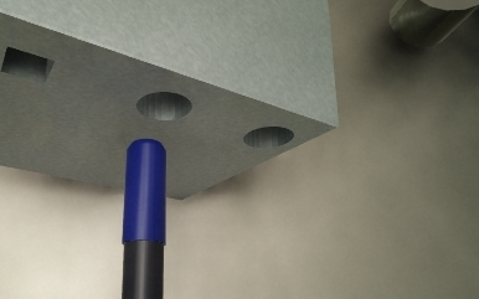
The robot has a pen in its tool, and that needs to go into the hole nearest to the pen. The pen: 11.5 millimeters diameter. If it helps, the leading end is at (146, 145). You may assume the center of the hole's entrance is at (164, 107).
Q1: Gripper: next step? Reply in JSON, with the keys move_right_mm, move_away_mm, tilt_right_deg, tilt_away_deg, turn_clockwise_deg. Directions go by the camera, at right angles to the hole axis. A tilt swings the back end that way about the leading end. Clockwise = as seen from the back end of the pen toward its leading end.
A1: {"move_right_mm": 4.5, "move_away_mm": -5.2, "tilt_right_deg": -1, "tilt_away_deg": 0, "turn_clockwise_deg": 0}
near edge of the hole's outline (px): (165, 91)
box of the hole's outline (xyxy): [136, 91, 192, 120]
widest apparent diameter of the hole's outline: 56 px
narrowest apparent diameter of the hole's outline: 28 px
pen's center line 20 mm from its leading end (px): (144, 214)
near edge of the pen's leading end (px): (146, 137)
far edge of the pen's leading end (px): (146, 153)
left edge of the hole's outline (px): (136, 106)
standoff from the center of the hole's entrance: 9.2 mm
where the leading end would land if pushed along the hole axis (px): (147, 115)
